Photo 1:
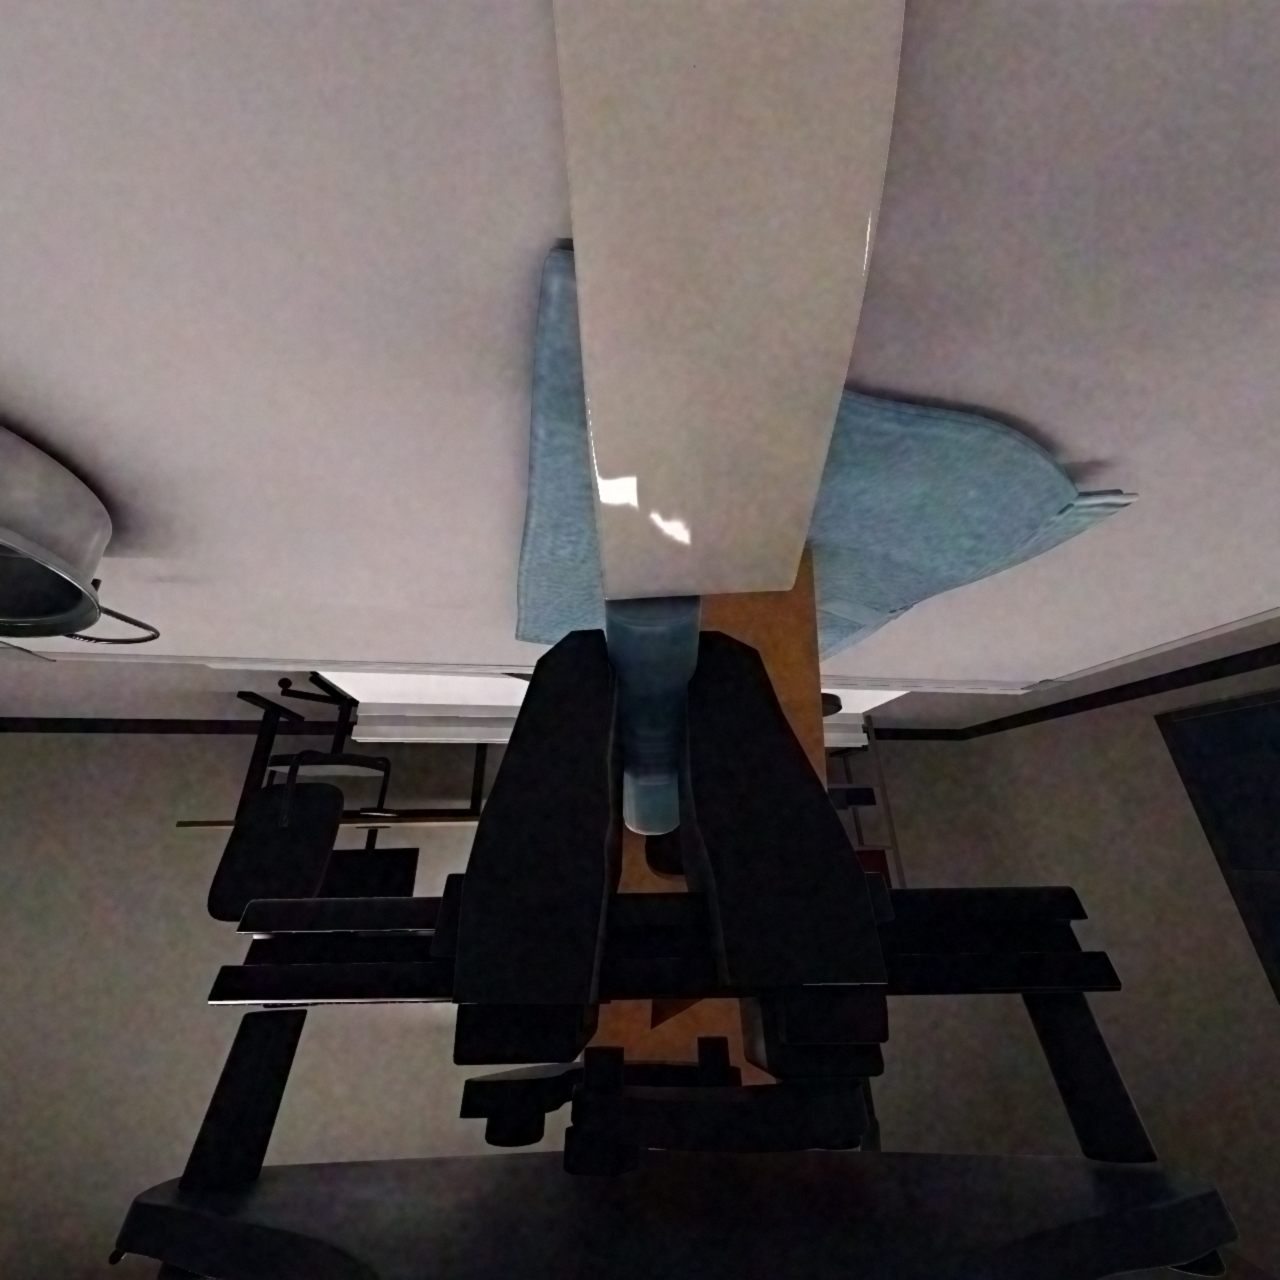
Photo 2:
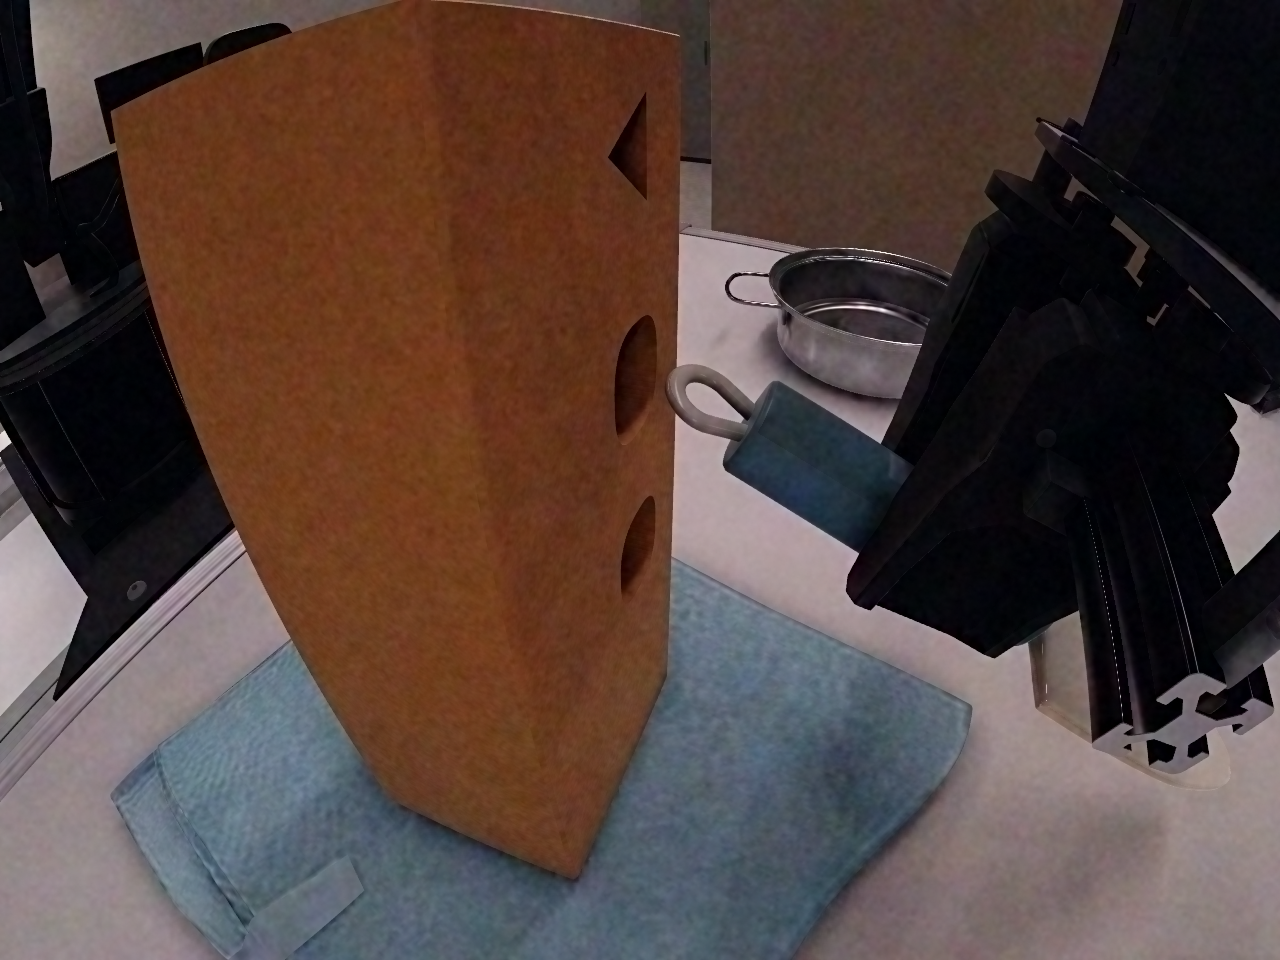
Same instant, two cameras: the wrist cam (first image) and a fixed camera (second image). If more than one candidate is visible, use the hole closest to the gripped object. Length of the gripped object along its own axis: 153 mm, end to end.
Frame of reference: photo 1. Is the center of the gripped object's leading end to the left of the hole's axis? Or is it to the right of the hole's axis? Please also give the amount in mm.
Left, 6 mm

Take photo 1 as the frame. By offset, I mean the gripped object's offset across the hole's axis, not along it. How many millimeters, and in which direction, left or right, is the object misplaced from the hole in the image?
6 mm, left

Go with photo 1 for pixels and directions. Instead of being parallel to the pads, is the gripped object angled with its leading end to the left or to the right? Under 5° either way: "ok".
ok

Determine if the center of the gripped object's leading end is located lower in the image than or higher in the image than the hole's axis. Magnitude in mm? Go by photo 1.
Higher, 2 mm

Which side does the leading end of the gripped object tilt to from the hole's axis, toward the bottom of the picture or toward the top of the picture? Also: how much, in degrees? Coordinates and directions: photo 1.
Down, 26°

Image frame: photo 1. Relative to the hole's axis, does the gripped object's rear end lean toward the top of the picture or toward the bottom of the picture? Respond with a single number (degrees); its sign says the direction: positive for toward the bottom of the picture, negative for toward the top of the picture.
-26

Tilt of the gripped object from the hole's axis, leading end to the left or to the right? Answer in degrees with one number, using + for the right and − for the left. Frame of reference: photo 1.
0
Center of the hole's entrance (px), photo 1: [678, 843]
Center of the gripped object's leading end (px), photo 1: [652, 832]
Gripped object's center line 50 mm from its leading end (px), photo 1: [652, 687]
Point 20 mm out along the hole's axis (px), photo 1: [683, 844]
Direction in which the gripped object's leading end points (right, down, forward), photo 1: [0.02, 0.75, 0.66]
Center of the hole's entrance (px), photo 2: [637, 379]
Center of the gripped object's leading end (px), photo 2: [668, 375]
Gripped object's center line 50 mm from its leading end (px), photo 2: [946, 552]
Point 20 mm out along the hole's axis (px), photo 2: [789, 405]
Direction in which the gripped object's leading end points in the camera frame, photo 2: [-0.86, -0.51, -0.04]
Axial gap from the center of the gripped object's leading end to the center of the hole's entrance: 2 mm
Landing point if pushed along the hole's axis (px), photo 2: [652, 372]
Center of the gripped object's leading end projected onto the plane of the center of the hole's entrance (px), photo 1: [652, 832]

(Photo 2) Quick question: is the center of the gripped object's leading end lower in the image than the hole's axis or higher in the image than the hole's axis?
Higher

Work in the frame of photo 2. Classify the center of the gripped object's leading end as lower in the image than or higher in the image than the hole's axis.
Higher
